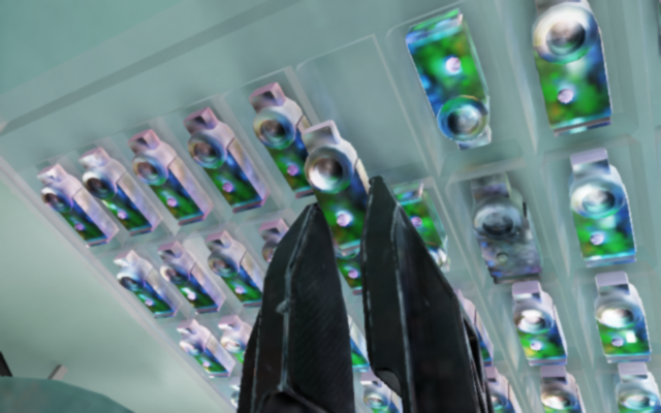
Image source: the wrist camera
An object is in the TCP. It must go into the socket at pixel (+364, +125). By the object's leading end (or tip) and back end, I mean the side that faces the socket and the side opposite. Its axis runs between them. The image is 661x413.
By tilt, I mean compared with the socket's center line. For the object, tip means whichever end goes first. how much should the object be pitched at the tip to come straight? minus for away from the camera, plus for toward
+15°
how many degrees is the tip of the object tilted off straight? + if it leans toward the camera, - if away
-15°
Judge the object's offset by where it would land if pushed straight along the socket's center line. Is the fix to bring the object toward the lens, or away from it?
Toward the lens, 12 mm.
